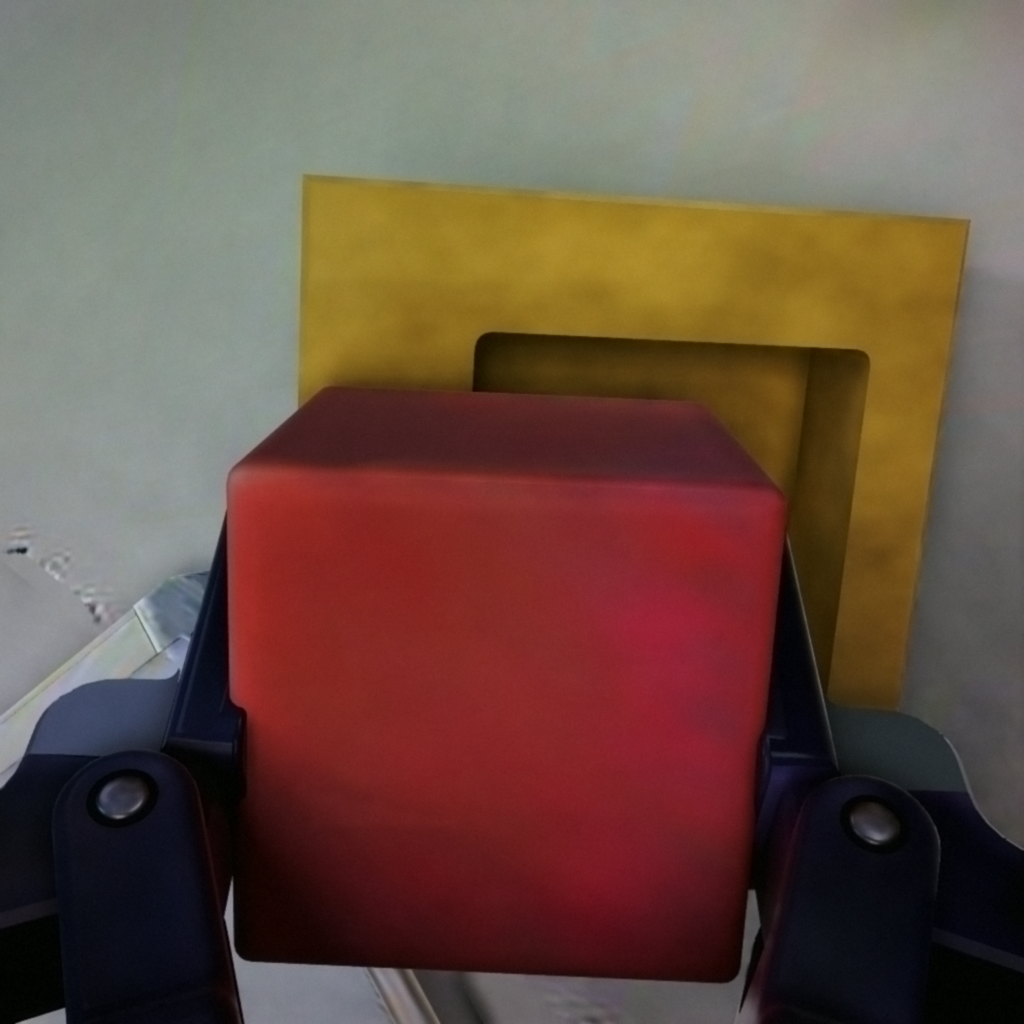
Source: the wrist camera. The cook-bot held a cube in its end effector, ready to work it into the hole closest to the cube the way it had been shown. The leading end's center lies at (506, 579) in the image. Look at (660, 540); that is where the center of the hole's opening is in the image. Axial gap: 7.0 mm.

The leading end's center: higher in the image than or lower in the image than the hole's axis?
Lower
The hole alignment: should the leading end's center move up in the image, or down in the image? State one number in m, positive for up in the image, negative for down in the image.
0.0024
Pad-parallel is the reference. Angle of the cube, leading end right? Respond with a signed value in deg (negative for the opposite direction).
2
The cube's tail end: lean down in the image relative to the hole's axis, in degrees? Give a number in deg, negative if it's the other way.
0
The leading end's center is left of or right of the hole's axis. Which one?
Left
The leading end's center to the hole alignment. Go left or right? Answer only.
Right
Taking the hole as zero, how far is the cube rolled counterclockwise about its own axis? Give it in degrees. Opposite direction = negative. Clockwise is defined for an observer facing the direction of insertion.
1
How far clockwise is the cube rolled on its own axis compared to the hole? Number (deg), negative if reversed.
-1
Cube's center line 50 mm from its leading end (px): (495, 741)
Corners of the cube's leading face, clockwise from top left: (319, 383), (709, 400), (679, 761), (318, 744)
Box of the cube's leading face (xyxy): [318, 383, 709, 761]
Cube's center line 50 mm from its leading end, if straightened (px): (588, 738)
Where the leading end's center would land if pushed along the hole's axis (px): (498, 564)
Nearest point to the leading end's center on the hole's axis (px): (675, 554)
